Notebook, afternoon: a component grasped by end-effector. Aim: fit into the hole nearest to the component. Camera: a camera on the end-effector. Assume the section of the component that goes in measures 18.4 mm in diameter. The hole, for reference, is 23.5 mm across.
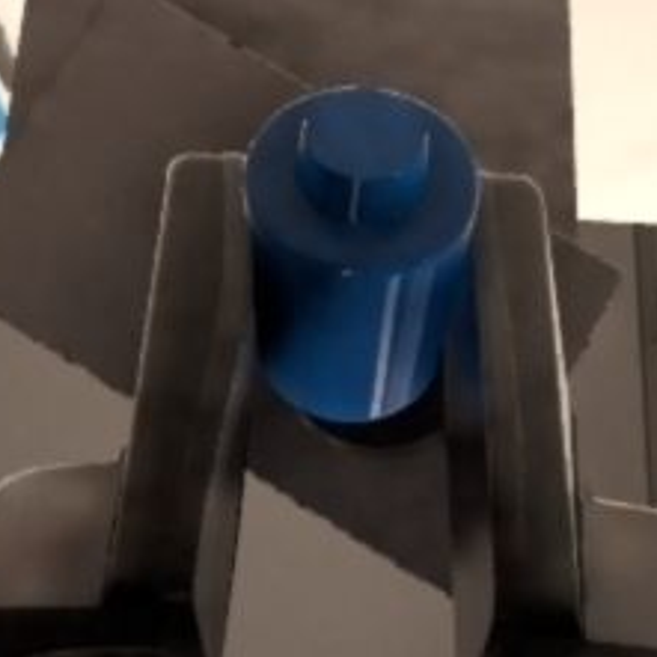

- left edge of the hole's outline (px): [269, 336]
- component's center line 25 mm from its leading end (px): [362, 162]
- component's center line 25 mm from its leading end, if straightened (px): [356, 341]
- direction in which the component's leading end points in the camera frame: [-0.04, 0.75, 0.66]
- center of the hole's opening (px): [386, 336]
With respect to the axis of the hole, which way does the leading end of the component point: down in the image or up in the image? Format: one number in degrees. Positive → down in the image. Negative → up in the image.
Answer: 33
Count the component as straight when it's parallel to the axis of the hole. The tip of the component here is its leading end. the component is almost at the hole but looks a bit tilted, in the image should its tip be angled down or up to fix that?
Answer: its tip should be angled up.
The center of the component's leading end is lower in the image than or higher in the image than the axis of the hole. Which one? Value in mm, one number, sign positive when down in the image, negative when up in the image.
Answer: 0.6
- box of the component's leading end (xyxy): [257, 266, 440, 424]
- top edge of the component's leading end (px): [345, 266]
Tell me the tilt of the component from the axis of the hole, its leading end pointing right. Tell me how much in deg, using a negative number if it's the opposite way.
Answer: -1
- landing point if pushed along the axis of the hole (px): [344, 342]
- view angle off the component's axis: 34 degrees
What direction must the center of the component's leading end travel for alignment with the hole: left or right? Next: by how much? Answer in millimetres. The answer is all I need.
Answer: right, 4.2 mm
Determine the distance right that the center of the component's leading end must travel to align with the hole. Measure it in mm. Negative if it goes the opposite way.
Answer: 4.2
